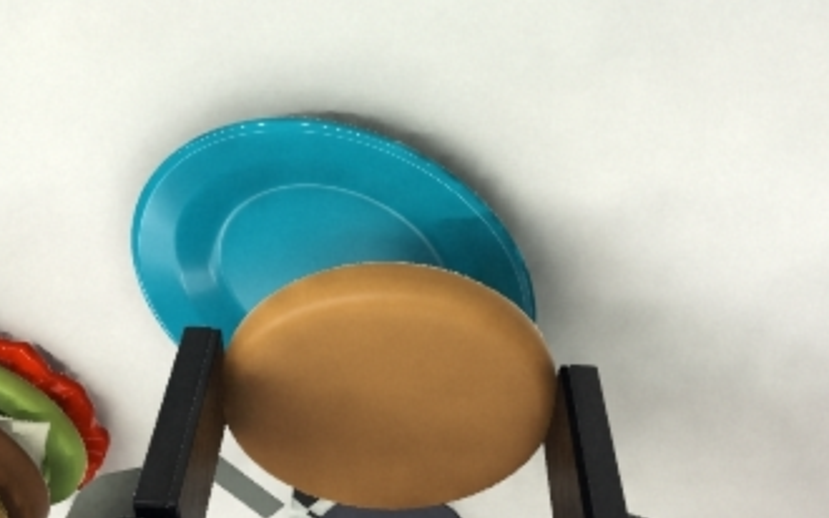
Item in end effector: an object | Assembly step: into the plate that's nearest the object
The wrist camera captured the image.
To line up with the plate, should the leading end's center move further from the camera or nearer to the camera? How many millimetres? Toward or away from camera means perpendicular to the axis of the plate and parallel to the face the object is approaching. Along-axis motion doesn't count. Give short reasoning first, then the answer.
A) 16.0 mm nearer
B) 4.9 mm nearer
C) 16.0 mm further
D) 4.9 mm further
Leading end at (388, 377), plate at (323, 300)
Gap along the axis ≈ 28.5 mm
Pushed straight in, it lands at (416, 283)
Its miss has a component of 48.6 px nearer to the camera
Scale that way ≈ 3.03 px/mm
Offset = 48.6 / 3.03 = 16.0 mm
So: C
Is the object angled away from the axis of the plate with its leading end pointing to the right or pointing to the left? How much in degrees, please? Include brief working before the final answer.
Leading end at (388, 377)
10 mm back along its center line: (387, 417)
If it were straight, that would be at (376, 416)
The difference has a component of 10.3 px to the right
At about 5.21 px/mm, that's 10.3 / 5.21 = 2.0 mm
Its rear end leans asin(2.0 / 10) = 12° that way, so its leading end points to the left
So: left, 12 degrees
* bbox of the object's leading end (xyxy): [230, 256, 547, 473]
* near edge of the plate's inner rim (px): (368, 155)
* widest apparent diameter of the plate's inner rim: 378 px
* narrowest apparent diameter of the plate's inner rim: 263 px
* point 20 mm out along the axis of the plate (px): (297, 362)
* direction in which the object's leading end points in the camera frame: [0.02, -0.59, 0.81]
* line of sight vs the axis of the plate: 47 degrees
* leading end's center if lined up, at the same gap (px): (285, 391)
